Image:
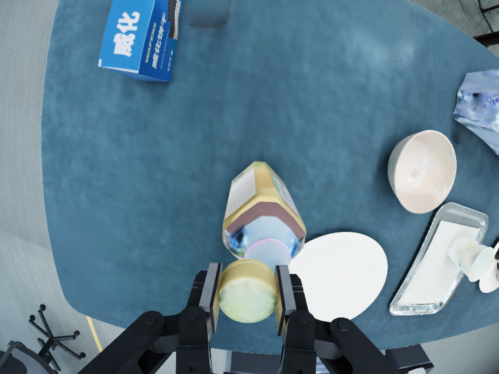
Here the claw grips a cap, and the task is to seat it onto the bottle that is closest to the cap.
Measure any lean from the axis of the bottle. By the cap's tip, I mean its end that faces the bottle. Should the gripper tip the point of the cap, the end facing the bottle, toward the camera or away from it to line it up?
Toward the camera

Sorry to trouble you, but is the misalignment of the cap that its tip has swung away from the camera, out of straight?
Yes

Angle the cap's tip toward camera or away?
toward

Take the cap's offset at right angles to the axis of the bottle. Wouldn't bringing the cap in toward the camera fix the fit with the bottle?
No

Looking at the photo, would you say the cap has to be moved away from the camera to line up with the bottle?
Yes

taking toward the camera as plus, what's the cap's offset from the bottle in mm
+6.1 mm

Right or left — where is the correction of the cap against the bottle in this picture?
Right
